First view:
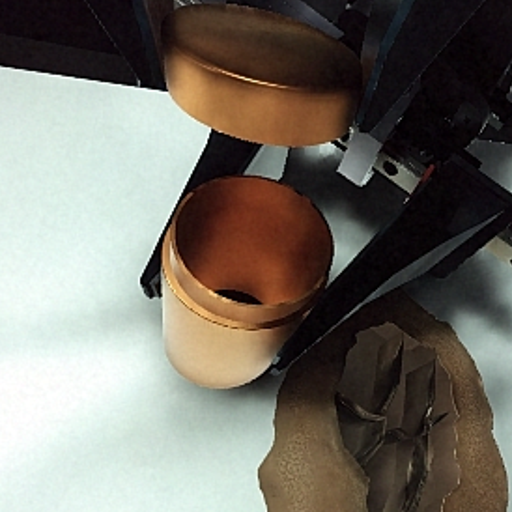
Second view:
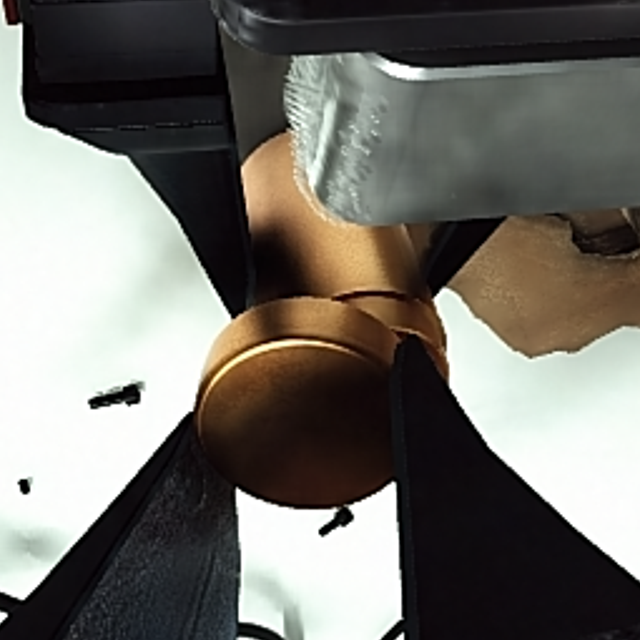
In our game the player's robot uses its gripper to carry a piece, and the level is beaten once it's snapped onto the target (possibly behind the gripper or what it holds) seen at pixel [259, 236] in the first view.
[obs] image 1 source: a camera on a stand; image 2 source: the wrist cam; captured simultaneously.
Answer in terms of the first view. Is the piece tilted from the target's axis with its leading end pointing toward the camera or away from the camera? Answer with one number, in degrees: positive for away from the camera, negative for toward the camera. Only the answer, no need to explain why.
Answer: -13
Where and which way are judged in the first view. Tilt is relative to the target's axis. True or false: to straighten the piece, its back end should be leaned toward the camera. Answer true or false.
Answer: true
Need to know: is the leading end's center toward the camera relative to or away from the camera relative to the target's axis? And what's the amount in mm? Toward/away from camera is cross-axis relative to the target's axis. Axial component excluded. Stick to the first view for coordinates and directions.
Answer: 21 mm away
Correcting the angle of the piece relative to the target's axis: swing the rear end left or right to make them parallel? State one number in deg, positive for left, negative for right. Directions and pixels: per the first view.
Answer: -9
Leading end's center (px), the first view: [268, 97]
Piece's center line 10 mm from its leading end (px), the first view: [271, 43]
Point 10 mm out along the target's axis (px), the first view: [269, 208]
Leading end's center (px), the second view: [309, 388]
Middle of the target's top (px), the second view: [366, 390]
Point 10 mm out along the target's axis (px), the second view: [378, 431]
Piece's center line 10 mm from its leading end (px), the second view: [305, 429]
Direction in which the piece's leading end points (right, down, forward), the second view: [0.08, -0.60, 0.80]
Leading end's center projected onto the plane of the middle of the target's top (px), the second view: [293, 323]
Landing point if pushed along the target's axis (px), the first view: [255, 150]
